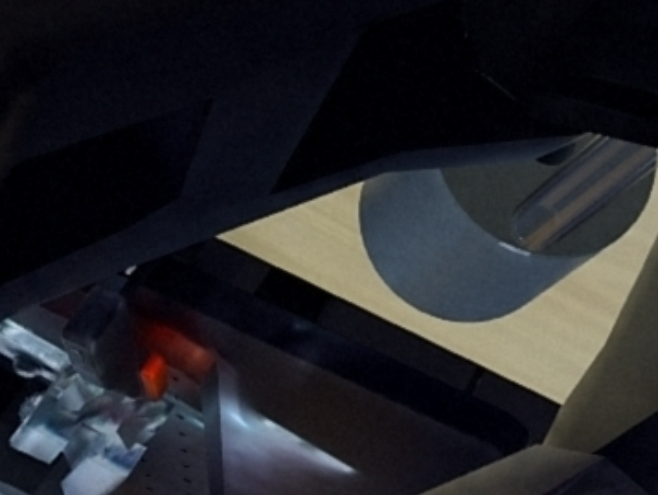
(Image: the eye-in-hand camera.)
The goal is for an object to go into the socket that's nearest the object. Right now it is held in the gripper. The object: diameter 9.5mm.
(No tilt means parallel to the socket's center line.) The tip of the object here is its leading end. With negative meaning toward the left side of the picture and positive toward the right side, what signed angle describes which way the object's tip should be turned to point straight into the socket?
-4°
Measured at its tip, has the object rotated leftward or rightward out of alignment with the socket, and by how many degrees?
Rightward, 4°
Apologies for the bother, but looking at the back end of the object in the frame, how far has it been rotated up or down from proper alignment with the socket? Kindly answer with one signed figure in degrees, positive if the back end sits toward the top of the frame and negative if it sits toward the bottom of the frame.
-5°
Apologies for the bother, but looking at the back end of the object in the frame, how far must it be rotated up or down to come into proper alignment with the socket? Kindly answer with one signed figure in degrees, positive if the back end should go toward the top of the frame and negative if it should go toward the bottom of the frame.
+5°
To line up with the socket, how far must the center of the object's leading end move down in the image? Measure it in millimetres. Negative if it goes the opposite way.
-18.2
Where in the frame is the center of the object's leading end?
[535, 225]
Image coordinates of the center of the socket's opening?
[549, 138]
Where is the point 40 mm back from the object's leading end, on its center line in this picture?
[611, 163]
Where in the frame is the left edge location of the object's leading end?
[509, 220]
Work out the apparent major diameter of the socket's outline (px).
57 px
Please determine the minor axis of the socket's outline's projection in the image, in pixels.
50 px
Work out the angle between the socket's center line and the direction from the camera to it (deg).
31°
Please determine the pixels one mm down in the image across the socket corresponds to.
4.9
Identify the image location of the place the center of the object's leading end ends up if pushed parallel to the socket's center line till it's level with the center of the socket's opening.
[530, 229]
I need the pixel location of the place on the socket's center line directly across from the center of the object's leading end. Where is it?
[554, 133]
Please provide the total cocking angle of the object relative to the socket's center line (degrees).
6°
